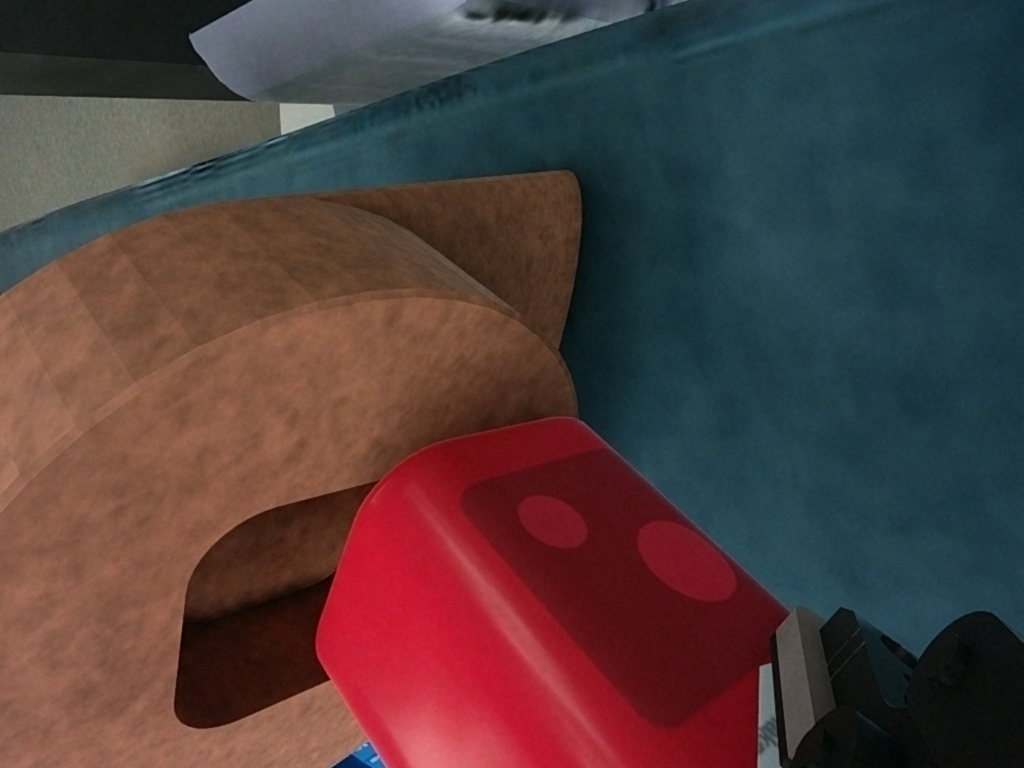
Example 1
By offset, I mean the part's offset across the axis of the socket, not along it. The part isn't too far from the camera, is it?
No, it isn't.
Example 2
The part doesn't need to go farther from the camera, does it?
Yes, it does.
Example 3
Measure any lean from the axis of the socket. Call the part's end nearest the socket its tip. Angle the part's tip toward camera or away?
away
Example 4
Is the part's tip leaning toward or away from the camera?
It's leaning toward the camera.
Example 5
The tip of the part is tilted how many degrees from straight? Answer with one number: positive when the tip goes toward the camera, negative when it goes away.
+4°
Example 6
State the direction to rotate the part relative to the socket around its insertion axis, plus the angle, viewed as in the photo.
counterclockwise, 2°
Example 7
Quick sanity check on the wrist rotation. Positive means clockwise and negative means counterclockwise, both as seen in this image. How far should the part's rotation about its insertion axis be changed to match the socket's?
-2°
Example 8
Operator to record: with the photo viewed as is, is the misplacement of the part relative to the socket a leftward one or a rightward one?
Rightward
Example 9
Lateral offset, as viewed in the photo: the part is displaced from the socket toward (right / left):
Right
